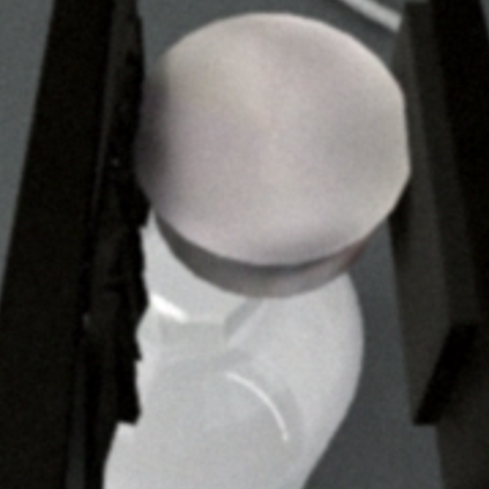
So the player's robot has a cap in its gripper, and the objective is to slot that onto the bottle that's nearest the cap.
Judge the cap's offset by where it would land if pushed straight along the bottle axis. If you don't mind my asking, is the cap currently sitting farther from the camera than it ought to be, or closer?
closer
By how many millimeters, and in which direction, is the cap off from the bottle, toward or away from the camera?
3.2 mm toward the camera
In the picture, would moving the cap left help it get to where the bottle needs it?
Yes
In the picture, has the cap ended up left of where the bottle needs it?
No
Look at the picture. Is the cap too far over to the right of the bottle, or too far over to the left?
right
